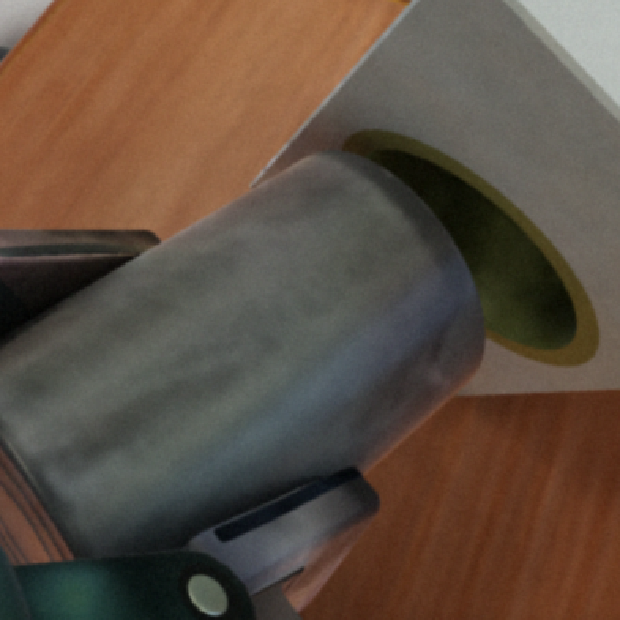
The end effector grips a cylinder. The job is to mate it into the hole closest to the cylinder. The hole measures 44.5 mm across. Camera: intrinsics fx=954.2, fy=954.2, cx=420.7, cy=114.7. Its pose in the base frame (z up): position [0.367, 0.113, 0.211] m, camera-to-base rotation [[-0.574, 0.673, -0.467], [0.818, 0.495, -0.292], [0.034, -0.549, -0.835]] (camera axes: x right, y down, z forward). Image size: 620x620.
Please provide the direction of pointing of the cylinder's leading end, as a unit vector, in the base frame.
[-0.95, 0.16, -0.28]

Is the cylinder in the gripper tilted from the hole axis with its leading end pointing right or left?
Right

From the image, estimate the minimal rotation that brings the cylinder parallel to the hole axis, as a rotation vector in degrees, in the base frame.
[1, 16, 6]

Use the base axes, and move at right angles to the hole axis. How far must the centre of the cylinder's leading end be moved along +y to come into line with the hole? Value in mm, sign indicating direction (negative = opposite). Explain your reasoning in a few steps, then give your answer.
Move right ≈ 7.7 mm, along [0.07, 0.97, -0.25]
Move farther from the camera ≈ -1.8 mm, along [-0.02, -0.25, -0.97]
y: 7.7 × 0.97 + -1.8 × -0.25 = 7.9 mm
Answer: 7.9

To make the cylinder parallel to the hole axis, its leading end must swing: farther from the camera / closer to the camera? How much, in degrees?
Closer, 15 deg

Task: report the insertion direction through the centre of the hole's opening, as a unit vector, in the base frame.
[-1.00, 0.07, 0.00]
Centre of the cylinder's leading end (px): x=378, y=273
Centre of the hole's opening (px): x=461, y=252
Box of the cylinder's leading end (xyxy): [286, 149, 485, 391]
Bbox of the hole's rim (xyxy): [358, 149, 576, 349]
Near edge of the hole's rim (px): x=503, y=211
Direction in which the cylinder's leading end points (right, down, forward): [0.67, -0.40, 0.63]
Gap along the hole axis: 11.5 mm
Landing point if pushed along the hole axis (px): x=423, y=224
